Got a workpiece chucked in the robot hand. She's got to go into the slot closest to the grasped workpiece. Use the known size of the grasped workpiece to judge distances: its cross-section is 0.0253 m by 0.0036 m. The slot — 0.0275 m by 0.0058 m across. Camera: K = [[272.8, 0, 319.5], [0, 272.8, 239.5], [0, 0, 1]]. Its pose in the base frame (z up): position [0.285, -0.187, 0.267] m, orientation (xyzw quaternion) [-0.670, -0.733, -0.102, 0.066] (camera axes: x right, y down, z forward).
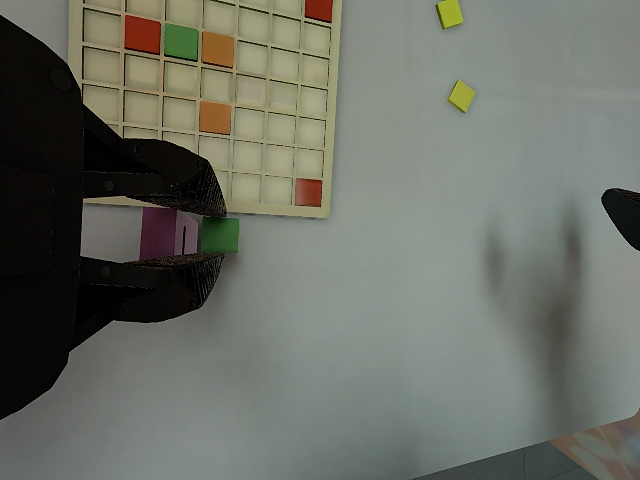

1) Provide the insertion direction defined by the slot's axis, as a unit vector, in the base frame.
[0.04, -1.00, 0.00]
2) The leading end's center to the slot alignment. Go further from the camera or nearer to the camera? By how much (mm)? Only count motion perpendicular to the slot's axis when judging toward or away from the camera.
Can't tell exactly from this view: somewhere between 0 mm and 12 mm further. I'd look again from closer, or from another side.
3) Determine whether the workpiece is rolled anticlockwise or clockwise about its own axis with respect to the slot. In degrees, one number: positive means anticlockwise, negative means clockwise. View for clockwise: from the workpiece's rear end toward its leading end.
+5
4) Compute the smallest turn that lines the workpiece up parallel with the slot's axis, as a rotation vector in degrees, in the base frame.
[-5, 0, 0]
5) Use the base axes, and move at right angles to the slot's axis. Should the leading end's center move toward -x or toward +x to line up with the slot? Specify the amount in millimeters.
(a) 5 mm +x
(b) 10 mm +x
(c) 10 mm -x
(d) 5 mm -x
b
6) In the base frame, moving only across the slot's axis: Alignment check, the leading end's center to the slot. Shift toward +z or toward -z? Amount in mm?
Can't tell exactly from this view: probably between 7 mm -z and 5 mm +z. A closer look or another angle would help.
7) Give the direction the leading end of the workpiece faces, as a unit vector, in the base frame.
[0.04, -1.00, -0.08]
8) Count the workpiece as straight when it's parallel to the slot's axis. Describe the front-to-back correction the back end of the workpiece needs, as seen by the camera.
Leaning away from the camera
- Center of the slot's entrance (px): (183, 246)
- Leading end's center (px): (202, 233)
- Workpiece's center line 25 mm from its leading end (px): (238, 235)
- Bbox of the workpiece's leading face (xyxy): [200, 216, 203, 251]
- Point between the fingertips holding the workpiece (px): (219, 234)
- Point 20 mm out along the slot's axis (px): (212, 247)
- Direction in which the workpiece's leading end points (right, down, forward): [-0.99, -0.05, -0.16]
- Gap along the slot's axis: 13 mm
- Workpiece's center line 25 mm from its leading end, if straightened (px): (238, 235)
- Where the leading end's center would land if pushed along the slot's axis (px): (182, 233)
